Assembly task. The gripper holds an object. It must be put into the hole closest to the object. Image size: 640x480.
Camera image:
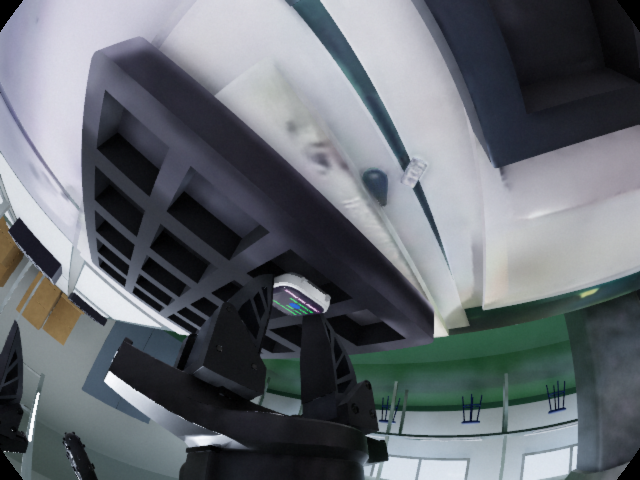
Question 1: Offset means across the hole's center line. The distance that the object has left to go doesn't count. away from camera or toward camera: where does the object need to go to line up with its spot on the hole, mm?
away from camera, 3.5 mm
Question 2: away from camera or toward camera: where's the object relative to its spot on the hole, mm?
toward camera, 3.5 mm
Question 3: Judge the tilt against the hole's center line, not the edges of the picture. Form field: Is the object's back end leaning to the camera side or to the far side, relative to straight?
The back end leans 5° to the far side.
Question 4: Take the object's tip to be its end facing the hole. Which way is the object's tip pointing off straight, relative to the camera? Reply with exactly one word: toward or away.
toward
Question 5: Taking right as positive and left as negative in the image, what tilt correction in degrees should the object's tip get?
-2°
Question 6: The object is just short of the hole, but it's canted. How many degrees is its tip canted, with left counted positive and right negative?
-2°
